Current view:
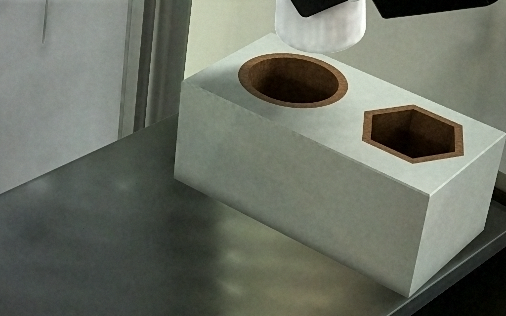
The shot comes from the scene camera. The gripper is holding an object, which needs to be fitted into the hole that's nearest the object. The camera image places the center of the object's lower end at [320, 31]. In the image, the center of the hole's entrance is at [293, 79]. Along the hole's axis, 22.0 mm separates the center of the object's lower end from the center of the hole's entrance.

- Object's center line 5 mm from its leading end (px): [320, 20]
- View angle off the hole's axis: 61°
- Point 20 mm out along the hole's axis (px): [299, 34]
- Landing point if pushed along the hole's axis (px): [312, 80]
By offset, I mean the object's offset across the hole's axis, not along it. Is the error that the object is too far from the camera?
Yes
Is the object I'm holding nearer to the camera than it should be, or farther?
It's farther than it should be.
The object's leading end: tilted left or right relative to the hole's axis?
Right
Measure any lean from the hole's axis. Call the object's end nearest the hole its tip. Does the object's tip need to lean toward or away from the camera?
It needs to lean toward the camera.
